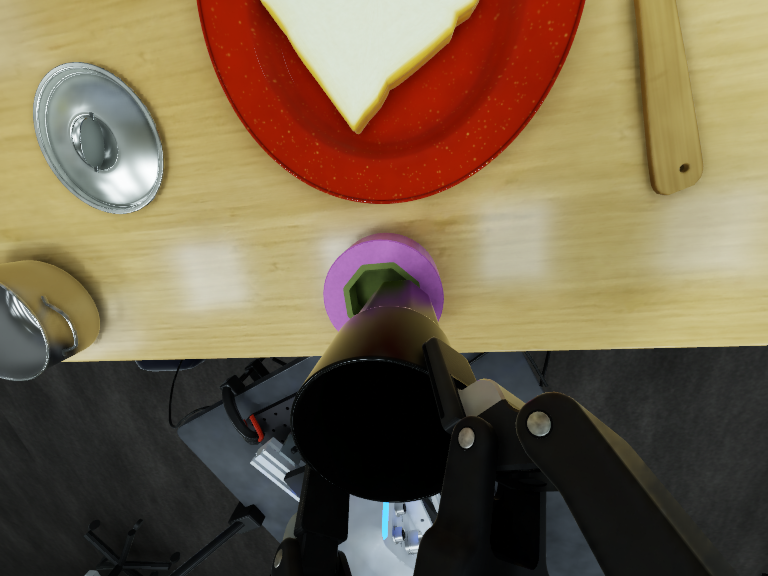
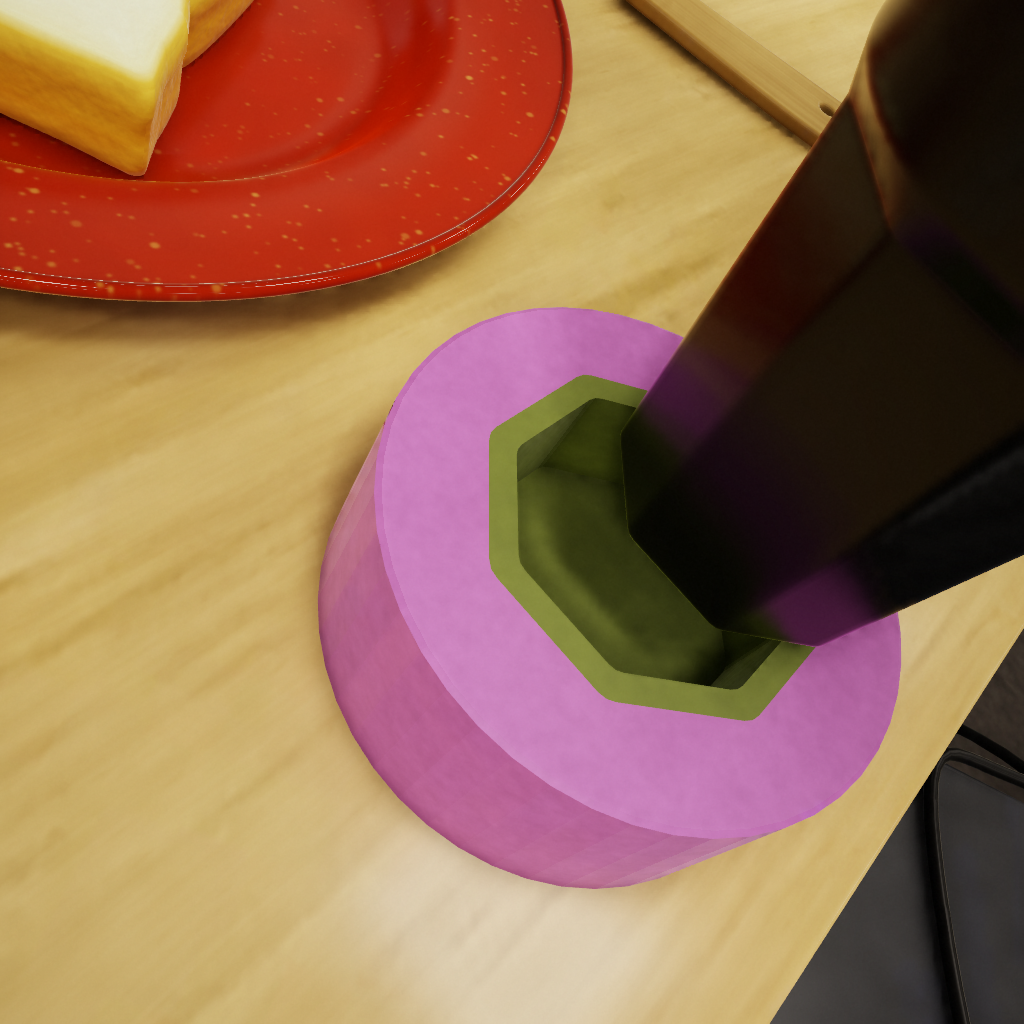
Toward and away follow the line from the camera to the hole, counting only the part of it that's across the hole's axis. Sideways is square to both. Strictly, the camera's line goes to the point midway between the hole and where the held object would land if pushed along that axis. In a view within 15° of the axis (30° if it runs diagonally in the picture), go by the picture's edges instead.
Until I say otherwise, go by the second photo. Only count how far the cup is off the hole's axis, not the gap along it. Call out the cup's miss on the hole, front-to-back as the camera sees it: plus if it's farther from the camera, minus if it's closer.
+14.4 mm
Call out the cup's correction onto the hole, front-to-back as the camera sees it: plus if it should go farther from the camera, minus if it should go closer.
-14.4 mm
